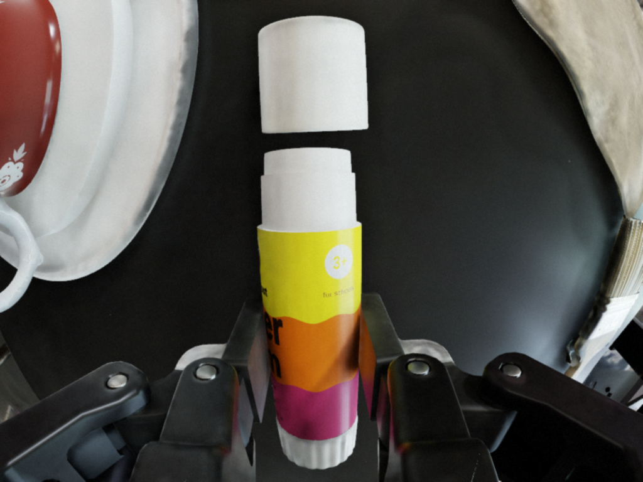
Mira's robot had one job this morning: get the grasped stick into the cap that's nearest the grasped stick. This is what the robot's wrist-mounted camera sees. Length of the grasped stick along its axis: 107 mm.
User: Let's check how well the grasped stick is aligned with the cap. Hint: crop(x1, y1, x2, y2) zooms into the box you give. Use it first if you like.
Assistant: crop(130, 0, 470, 340)
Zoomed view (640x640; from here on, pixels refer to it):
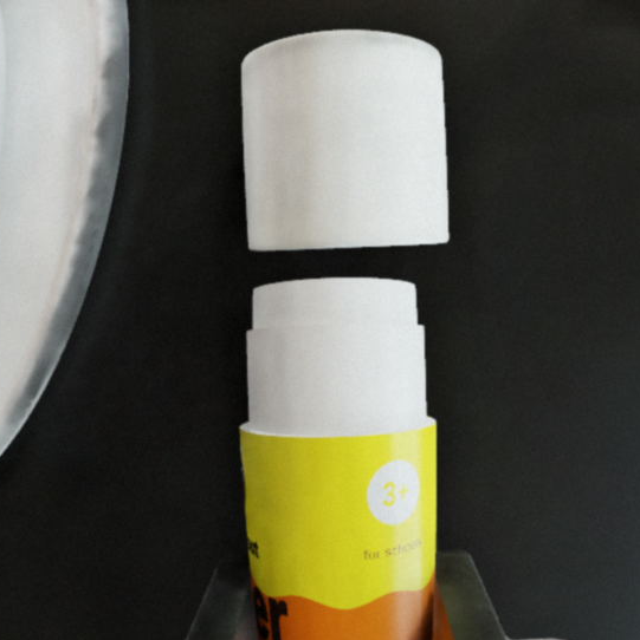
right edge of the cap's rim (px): (440, 241)
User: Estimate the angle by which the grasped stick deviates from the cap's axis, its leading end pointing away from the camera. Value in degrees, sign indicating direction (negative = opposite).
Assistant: 13
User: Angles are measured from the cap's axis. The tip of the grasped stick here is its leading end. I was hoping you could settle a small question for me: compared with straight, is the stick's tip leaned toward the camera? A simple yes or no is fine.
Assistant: No
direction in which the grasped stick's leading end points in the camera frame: [-0.02, -0.98, -0.19]
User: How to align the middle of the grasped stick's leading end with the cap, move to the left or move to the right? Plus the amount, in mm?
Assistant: 2.4 mm right
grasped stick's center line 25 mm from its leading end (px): (338, 451)
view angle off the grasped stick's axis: 83 deg
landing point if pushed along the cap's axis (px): (332, 244)
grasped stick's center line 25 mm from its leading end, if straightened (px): (341, 440)
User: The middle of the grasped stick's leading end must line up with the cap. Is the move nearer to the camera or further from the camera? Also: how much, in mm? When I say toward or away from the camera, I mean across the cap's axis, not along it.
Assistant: Unclear from this view: probably between 9.0 mm nearer and 11.0 mm further. I'd look again from closer, or from another side.
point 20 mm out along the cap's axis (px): (353, 367)
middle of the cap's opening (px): (348, 243)
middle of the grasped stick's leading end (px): (334, 284)
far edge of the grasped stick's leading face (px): (335, 292)
